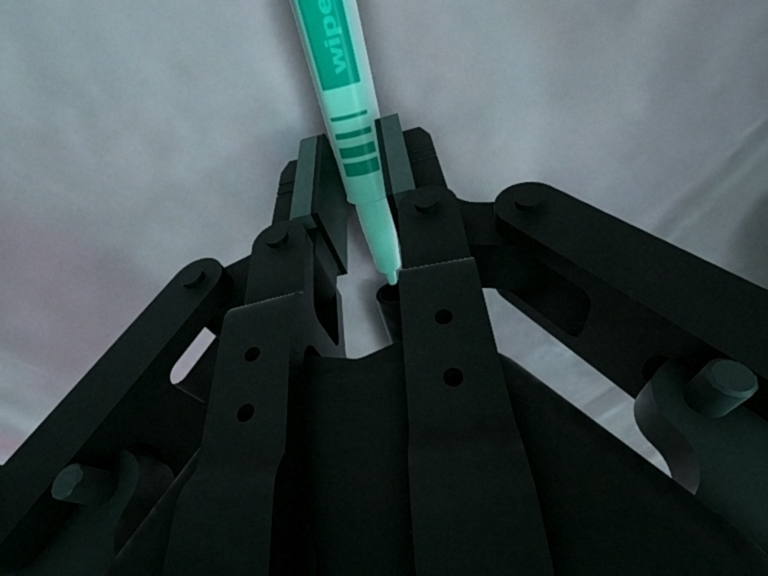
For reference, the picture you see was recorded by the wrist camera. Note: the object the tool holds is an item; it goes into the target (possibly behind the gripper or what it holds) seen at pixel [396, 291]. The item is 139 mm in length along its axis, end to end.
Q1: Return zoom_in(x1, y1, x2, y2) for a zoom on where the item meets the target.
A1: zoom_in(350, 200, 460, 310)
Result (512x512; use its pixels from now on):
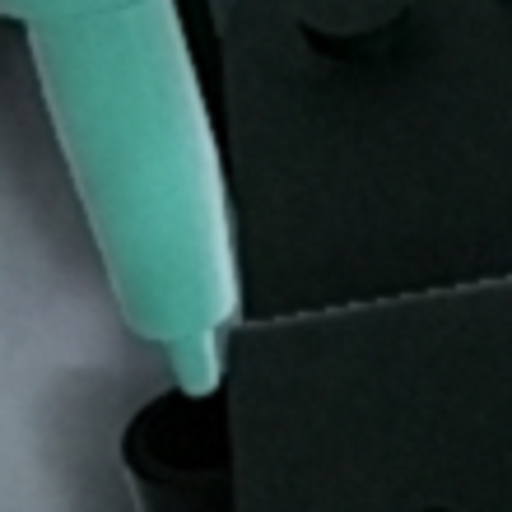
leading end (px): (201, 390)
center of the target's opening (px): (214, 425)
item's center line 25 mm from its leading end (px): (134, 120)
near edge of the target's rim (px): (224, 466)
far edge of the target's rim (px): (204, 387)
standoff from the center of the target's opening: 2.4 mm
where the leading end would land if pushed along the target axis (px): (207, 413)
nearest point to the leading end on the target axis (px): (208, 402)
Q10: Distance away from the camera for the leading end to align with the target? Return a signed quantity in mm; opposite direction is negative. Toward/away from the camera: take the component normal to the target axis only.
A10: -2.1
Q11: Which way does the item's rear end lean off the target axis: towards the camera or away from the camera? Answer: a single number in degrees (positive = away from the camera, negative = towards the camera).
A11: -1
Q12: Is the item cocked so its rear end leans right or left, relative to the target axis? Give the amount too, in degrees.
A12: 0°
